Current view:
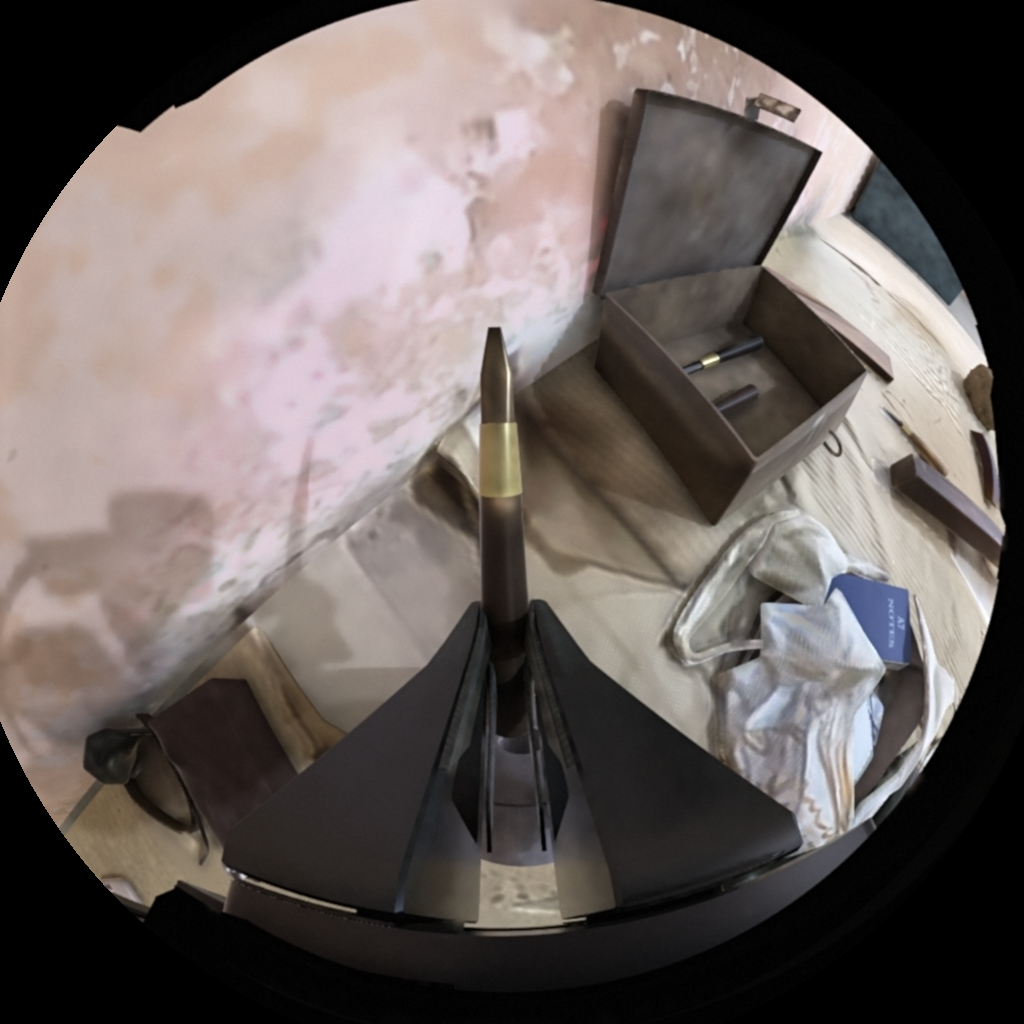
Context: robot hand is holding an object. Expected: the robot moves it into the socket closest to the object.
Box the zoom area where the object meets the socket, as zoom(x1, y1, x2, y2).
zoom(360, 570, 620, 830)
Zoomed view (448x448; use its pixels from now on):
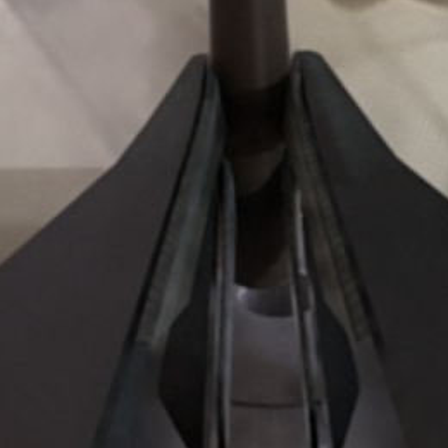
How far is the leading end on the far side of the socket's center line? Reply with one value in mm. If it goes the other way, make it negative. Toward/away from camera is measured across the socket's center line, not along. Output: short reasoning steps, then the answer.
Leading end at [259, 265], socket at [279, 293]
Gap along the axis ≈ 8.3 mm
Pushed straight in, it lands at [261, 300]
Its miss has a component of 7.3 px to the near side
Scale that way ≈ 3.14 px/mm
Offset = 7.3 / 3.14 = 2.3 mm
Answer: -2.3
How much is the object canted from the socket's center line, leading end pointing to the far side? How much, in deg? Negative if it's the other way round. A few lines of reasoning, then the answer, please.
If it were straight, the object would be seen about 55° from end-on
It's seen about 43° from end-on
Its back end leans 55 - 43 = 12° to the near side, so its leading end points to the far side
Answer: 12
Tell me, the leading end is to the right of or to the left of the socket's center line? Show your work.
Leading end at [259, 265], socket at [279, 293]
Gap along the axis ≈ 8.3 mm
Pushed straight in, it lands at [261, 300]
Its miss has a component of 18.6 px left
Scale that way ≈ 5.5 px/mm
Offset = 18.6 / 5.5 = 3.4 mm
Answer: Left
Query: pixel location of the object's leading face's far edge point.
[259, 238]
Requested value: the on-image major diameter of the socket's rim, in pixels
84
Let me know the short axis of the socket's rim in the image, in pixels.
47
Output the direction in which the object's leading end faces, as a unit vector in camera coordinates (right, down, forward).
[0.03, 0.96, 0.26]
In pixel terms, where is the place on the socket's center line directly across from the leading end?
[278, 257]
